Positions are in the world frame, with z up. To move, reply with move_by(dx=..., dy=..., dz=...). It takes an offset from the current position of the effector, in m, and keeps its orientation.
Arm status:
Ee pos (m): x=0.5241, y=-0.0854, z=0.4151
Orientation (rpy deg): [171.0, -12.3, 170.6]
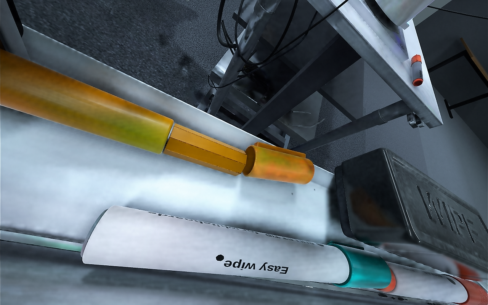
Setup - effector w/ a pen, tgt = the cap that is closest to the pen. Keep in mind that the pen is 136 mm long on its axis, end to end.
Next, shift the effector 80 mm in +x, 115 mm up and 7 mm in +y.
move_by(dx=0.0800, dy=0.0070, dz=0.1150)
